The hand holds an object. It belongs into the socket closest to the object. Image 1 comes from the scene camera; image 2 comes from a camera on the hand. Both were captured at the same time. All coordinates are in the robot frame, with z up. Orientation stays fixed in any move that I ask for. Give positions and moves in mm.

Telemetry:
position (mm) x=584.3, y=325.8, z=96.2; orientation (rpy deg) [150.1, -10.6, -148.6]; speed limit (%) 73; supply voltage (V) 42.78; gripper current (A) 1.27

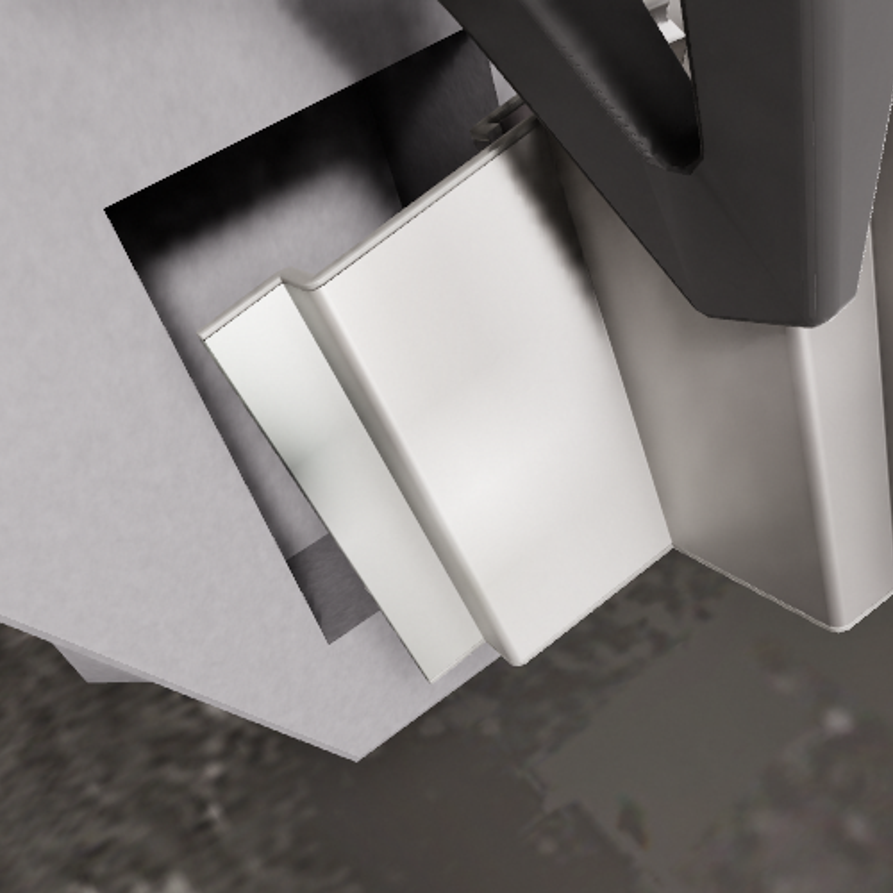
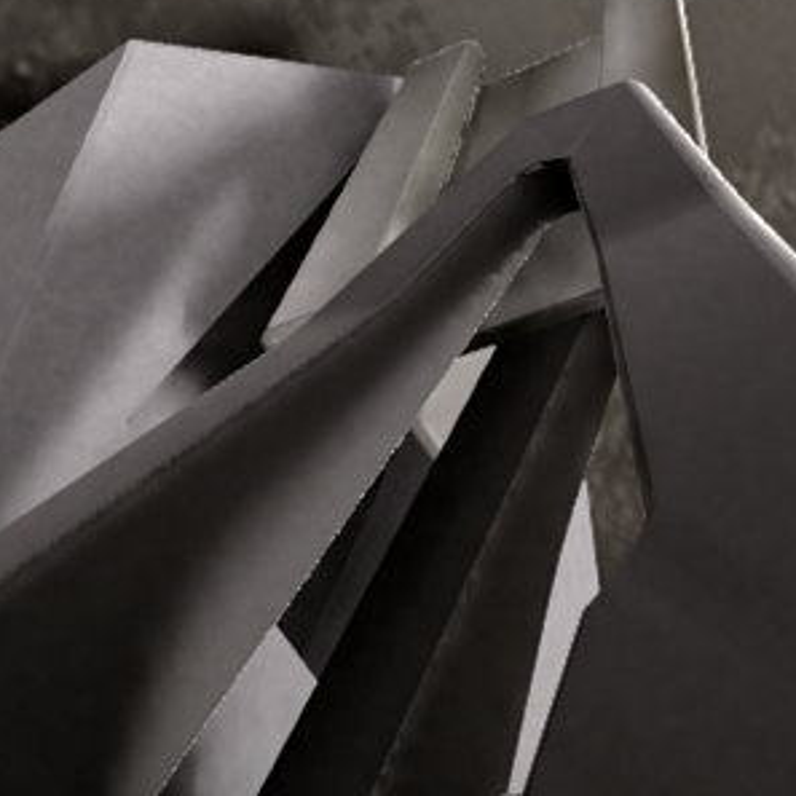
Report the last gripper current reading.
1.27 A
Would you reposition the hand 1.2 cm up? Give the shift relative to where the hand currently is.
x=0.0, y=0.0, z=12.0
